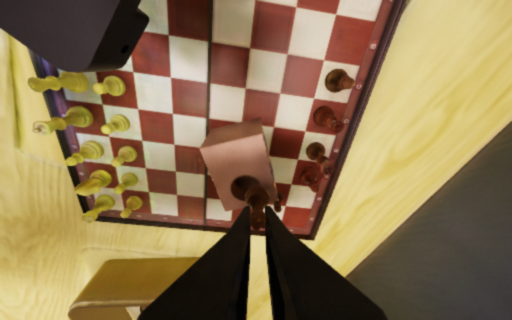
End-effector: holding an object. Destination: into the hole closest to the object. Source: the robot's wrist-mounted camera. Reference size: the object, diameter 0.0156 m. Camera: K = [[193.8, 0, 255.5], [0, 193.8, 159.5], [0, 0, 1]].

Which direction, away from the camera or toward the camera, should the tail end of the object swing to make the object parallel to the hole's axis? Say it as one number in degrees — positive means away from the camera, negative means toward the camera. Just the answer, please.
1
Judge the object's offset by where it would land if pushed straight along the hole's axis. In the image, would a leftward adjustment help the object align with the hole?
Yes
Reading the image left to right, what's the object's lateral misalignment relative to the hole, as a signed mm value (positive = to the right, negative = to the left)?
+7.6 mm
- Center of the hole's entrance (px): (245, 188)
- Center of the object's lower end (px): (257, 196)
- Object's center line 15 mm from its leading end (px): (257, 211)
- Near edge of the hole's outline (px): (245, 175)
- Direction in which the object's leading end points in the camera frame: [-0.01, -0.43, 0.90]
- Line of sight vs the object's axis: 36°
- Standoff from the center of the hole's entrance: 8.4 mm
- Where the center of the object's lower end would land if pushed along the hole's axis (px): (257, 188)
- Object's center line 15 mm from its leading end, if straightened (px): (257, 212)
